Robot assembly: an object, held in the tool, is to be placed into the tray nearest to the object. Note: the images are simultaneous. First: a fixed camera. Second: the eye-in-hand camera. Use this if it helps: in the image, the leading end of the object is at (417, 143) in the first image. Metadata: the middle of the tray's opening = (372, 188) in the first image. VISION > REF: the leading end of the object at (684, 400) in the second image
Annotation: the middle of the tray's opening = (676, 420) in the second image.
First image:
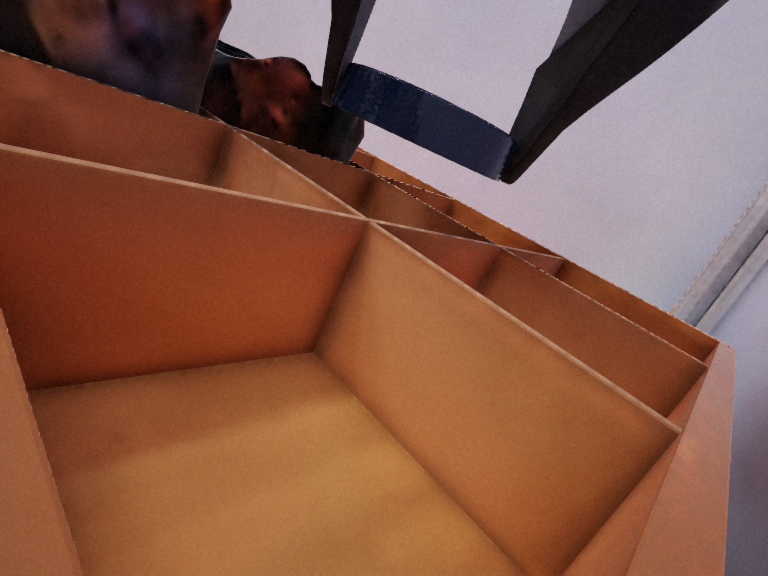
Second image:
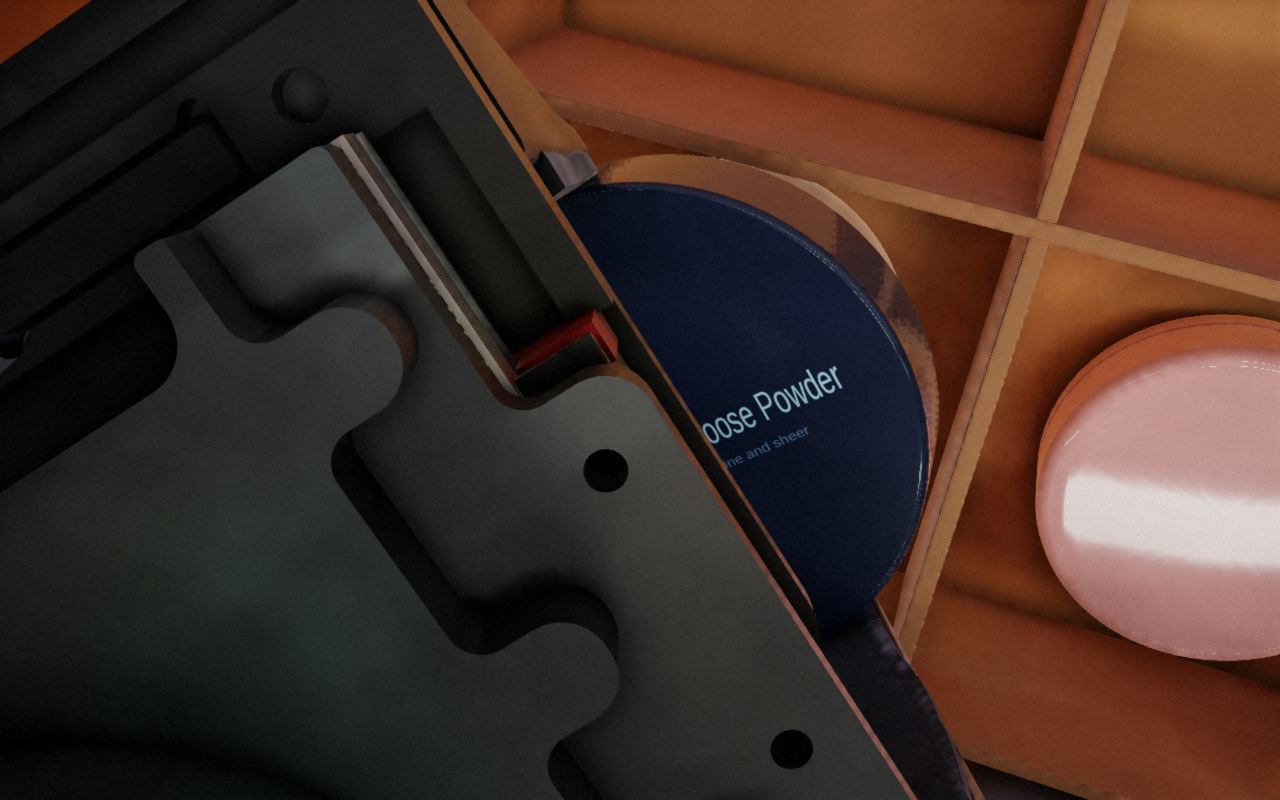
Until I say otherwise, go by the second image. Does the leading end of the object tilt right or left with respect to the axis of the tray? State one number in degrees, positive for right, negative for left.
0

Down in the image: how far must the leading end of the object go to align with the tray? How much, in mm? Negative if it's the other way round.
14.1

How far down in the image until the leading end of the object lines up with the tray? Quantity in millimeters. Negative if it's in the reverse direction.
14.1

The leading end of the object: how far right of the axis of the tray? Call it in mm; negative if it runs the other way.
7.0

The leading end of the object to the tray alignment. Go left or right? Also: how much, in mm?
left, 7.0 mm
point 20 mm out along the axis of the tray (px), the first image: (393, 140)
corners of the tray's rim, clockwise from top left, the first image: (233, 127), (374, 173), (497, 244), (369, 218)
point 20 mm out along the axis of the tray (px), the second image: (638, 480)
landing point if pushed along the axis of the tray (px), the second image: (725, 336)
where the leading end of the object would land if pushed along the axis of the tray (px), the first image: (391, 202)
